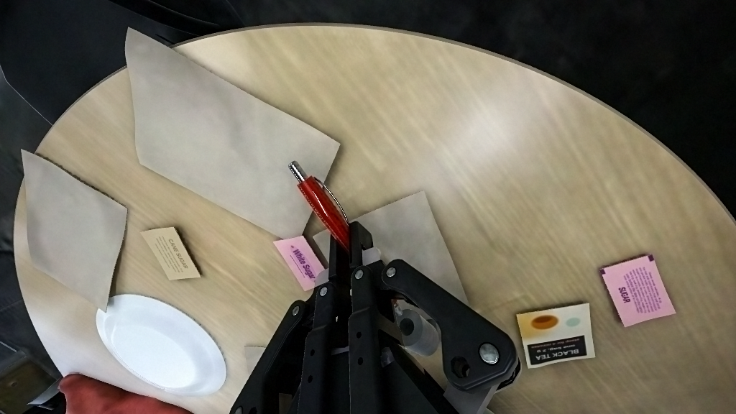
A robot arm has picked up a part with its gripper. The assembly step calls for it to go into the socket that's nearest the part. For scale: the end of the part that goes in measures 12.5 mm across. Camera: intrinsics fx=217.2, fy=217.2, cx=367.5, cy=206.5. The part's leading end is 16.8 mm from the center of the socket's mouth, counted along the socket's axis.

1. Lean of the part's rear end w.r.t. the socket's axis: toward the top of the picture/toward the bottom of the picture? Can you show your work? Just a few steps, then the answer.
Leading end at (400, 313)
50 mm back along its center line: (368, 268)
If it were straight, that would be at (367, 289)
The difference has a component of 23.3 px toward the top of the picture
At about 1.36 px/mm, that's 23.3 / 1.36 = 17.1 mm
Its rear end leans asin(17.1 / 50) = 20° that way, so its leading end points toward the bottom of the picture
Answer: up
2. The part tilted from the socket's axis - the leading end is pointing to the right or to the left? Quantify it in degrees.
2° right
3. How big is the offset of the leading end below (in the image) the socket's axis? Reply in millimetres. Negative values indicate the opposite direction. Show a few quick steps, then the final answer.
Leading end at (400, 313), socket at (406, 326)
Gap along the axis ≈ 16.8 mm
Pushed straight in, it lands at (409, 320)
Its miss has a component of 5.9 px toward the top of the picture
Scale that way ≈ 1.31 px/mm
Offset = 5.9 / 1.31 = 4.5 mm
Answer: -4.5
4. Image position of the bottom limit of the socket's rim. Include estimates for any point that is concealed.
(407, 335)
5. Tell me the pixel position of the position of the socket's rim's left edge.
(399, 328)
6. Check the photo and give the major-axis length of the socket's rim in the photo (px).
18
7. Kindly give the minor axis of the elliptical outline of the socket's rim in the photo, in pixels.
15
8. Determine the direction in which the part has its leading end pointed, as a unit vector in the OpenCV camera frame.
[0.51, 0.80, 0.31]
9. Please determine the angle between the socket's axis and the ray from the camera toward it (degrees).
27
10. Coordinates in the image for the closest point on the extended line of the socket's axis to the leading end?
(397, 320)
